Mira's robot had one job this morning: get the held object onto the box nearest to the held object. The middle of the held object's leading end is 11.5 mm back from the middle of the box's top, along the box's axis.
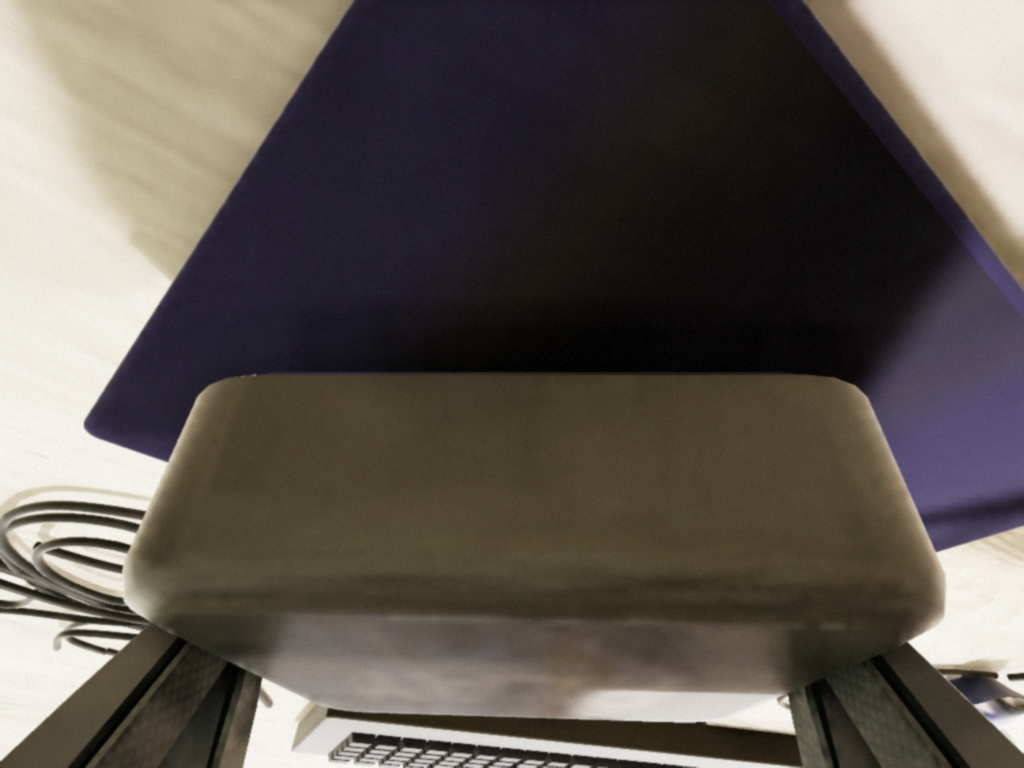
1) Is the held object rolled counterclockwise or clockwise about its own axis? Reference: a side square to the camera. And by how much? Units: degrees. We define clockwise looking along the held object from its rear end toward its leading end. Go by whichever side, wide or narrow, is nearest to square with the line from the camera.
1° counterclockwise

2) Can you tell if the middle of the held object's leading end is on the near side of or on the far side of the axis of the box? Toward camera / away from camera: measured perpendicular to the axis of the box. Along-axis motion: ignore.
near side

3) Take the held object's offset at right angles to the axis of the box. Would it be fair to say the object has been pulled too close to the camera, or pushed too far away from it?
pulled

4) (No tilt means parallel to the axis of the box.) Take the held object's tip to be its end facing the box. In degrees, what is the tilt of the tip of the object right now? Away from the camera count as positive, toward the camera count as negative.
-6°
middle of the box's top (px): [617, 458]
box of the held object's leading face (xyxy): [197, 363, 865, 579]
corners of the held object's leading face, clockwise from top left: [197, 363], [865, 363], [704, 579], [355, 573]
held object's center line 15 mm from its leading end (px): [524, 588]
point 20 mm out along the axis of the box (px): [628, 554]
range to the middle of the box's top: 10.9 cm
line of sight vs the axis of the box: 54°
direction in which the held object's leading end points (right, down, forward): [0.03, -0.79, 0.62]
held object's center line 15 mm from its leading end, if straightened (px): [523, 584]
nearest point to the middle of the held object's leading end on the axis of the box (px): [623, 510]
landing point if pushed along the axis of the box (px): [527, 451]
